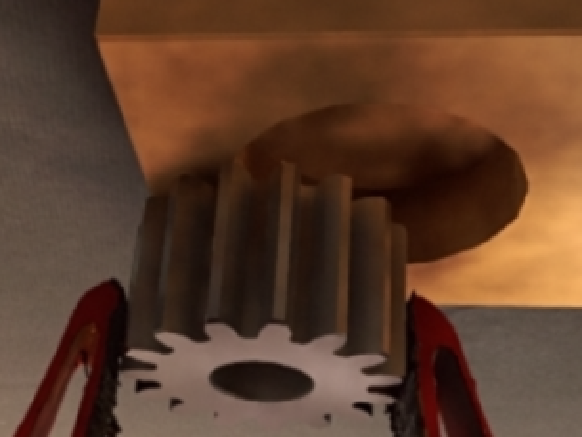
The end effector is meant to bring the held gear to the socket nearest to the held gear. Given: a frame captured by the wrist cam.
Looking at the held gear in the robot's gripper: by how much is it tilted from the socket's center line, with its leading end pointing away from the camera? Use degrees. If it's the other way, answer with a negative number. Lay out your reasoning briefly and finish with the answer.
Leading end at [271, 234]
20 mm back along its center line: [263, 349]
If it were straight, that would be at [263, 349]
The difference has a component of 0.4 px away from the camera
At about 2.74 px/mm, that's 0.4 / 2.74 = 0.1 mm
Its tail end leans asin(0.1 / 20) = 0° that way
Answer: 0

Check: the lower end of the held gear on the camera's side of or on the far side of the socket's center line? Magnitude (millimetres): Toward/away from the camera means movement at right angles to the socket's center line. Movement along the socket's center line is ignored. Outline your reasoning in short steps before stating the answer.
Leading end at [271, 234], socket at [375, 194]
Gap along the axis ≈ 0.6 mm
Pushed straight in, it lands at [272, 231]
Its miss has a component of 41.7 px away from the camera
Scale that way ≈ 3.42 px/mm
Offset = 41.7 / 3.42 = 12.2 mm
Answer: 12.2 mm to the far side

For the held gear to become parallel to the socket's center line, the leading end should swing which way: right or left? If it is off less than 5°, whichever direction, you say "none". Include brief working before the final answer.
Leading end at [271, 234]
20 mm back along its center line: [263, 349]
If it were straight, that would be at [263, 349]
The difference has a component of 0.6 px right
At about 6.63 px/mm, that's 0.6 / 6.63 = 0.1 mm
Its tail end leans asin(0.1 / 20) = 0° that way
Answer: none

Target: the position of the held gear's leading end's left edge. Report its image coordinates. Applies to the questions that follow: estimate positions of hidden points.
[139, 228]

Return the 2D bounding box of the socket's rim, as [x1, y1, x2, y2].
[227, 103, 527, 265]

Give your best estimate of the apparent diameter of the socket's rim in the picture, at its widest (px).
300

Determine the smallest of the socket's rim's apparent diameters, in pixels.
162
